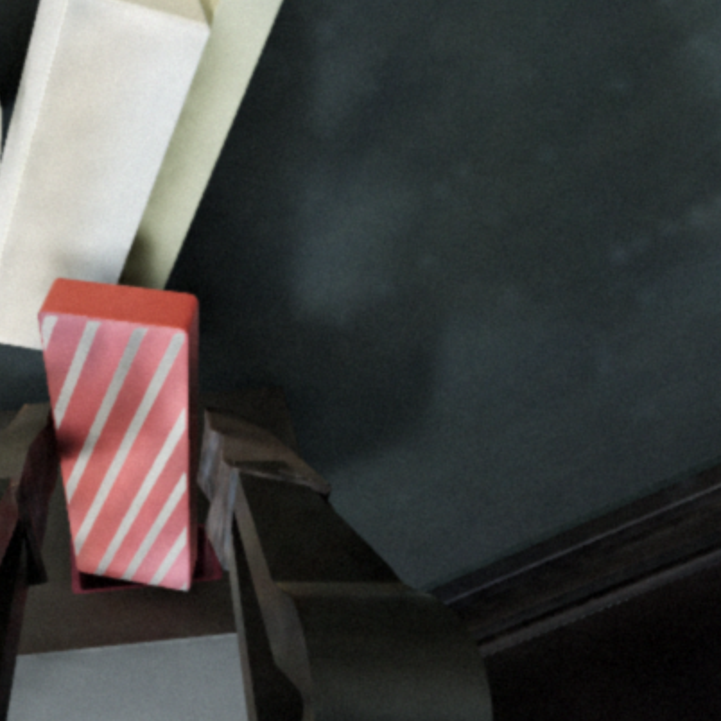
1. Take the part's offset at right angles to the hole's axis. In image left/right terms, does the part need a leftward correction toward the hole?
No
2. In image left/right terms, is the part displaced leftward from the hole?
Yes
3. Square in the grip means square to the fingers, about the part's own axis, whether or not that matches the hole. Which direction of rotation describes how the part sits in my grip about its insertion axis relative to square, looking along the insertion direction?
Clockwise
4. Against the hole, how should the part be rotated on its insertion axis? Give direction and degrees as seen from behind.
Anticlockwise 18.6°
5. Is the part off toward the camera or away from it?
toward
